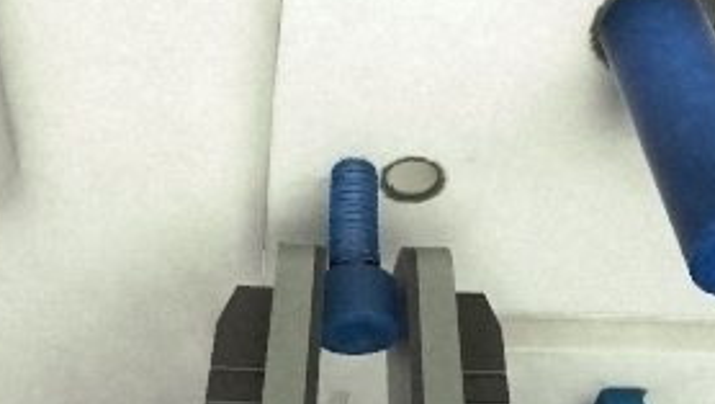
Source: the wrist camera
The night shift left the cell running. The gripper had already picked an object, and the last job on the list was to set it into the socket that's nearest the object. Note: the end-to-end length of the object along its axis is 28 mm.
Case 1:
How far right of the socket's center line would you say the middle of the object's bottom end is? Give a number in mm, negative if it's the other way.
-9.6
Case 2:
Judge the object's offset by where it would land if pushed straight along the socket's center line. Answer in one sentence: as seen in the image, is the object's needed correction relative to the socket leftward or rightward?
Its needed correction is rightward.
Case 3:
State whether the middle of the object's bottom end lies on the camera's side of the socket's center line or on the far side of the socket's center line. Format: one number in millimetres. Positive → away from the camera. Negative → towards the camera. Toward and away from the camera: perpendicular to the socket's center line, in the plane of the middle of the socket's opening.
-3.7
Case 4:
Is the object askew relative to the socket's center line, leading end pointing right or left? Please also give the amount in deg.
0 degrees
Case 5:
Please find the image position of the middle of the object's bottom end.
(354, 172)
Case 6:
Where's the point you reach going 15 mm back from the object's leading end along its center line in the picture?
(355, 253)
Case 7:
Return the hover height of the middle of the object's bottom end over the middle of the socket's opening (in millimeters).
0.8
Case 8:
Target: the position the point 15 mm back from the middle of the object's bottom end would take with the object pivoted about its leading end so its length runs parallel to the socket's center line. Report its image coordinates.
(354, 250)
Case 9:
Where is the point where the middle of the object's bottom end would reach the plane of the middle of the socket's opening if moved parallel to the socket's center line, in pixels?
(354, 168)
